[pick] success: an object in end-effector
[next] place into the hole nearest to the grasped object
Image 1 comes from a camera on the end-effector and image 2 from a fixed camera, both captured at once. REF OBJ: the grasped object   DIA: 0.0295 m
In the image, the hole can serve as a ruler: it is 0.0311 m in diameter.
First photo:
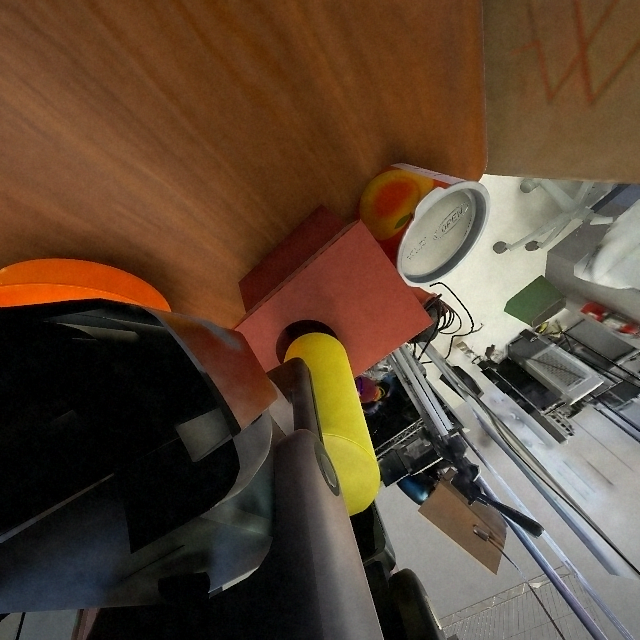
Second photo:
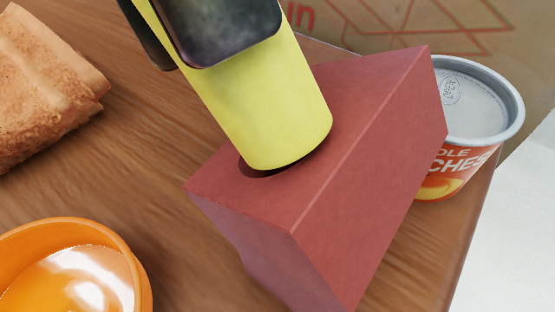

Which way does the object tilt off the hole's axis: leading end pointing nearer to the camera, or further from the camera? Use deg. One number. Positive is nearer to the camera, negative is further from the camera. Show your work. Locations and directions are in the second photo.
Leading end at [287, 137]
20 mm back along its center line: [254, 81]
If it were straight, that would be at [254, 81]
The difference has a component of 0.4 px further from the camera
At about 1.04 px/mm, that's 0.4 / 1.04 = 0.4 mm
Its tail end leans asin(0.4 / 20) = 1° that way, so its leading end points nearer to the camera
Final answer: +1

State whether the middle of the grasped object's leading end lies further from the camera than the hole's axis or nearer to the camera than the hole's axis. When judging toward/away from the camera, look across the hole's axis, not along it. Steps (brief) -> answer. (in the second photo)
The second photo: leading end at [287, 137], hole at [279, 143]
The first photo: leading end at [316, 361], hole at [308, 350]
Let g be the gap along the axis, d the offset away from the second photo's camera, and s the offset to the right in the second photo
s ≈ 3.4 mm
In the second photo it looks 0.3 mm out along the axis: 0.88 g + 0.47 d - 0.01 s = 0.3
In the first photo it looks 5.0 mm out along the axis: 0.45 g - 0.88 d - 0.17 s = 5.0
Solving: g = 3.0 mm, d = -4.8 mm
Final answer: Nearer

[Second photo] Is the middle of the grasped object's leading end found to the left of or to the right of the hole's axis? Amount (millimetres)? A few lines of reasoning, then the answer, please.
Leading end at [287, 137], hole at [279, 143]
Gap along the axis ≈ 3.0 mm
Pushed straight in, it lands at [291, 144]
Its miss has a component of 10.6 px to the right
Scale that way ≈ 3.13 px/mm
Offset = 10.6 / 3.13 = 3.4 mm
Final answer: Right, 3.4 mm

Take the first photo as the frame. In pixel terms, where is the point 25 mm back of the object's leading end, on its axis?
[316, 393]

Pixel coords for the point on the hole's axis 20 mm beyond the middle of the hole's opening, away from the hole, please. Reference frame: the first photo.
[306, 372]

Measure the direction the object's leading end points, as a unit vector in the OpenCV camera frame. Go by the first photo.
[-0.02, -0.31, 0.95]

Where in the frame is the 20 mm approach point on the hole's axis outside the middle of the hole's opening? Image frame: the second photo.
[247, 92]

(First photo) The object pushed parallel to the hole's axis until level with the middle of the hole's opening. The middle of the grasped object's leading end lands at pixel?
[316, 358]
